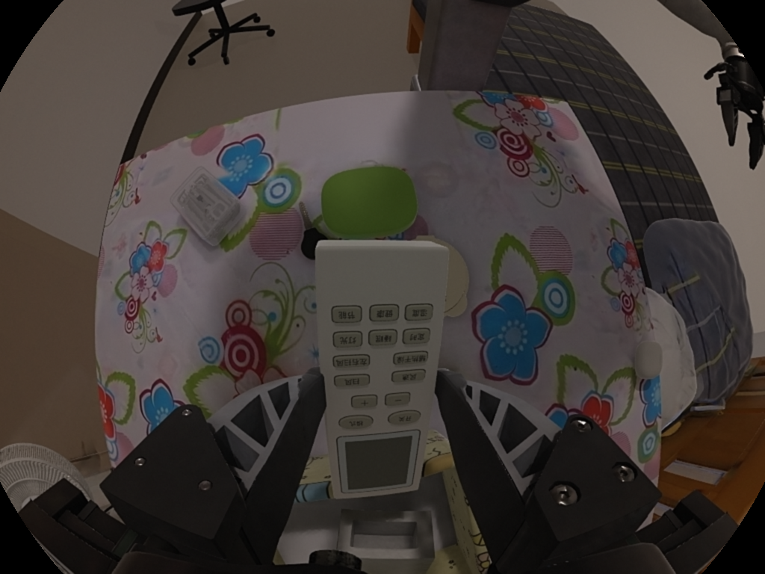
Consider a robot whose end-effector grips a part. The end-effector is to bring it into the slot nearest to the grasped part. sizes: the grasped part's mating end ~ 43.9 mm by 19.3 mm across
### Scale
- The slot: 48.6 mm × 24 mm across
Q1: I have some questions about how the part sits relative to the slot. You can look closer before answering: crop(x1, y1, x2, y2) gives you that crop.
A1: crop(110, 144, 540, 574)
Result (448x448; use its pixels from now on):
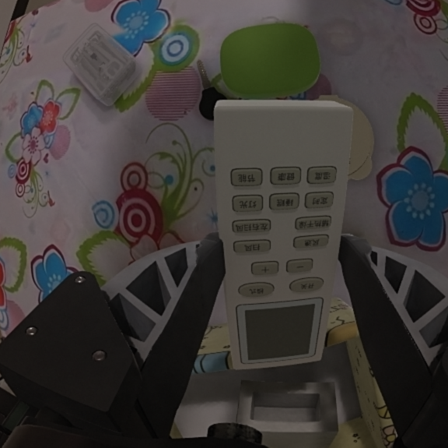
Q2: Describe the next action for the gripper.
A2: Tilt the part's tail end 5.6° to the near side, pivoting on its leading end. Roll it 11.2° clockwise, as seen from its tail end. Shift the part 8 mm right. Then push it straight in.
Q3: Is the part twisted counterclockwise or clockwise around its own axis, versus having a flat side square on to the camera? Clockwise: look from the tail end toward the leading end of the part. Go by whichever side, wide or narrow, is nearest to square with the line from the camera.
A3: Counterclockwise
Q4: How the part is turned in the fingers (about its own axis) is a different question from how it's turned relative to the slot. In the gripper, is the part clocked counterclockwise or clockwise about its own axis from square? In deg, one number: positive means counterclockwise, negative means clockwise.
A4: 9.9
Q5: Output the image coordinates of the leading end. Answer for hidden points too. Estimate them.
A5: (275, 352)
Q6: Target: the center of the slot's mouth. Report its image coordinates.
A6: (285, 407)
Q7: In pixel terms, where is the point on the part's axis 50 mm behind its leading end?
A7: (277, 282)
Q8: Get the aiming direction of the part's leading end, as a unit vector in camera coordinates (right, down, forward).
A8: [-0.03, 0.96, 0.26]
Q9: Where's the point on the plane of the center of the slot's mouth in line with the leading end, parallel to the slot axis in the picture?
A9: (275, 407)
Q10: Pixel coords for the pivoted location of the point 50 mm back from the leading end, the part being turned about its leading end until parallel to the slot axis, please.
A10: (275, 290)
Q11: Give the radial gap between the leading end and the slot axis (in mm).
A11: 8 mm
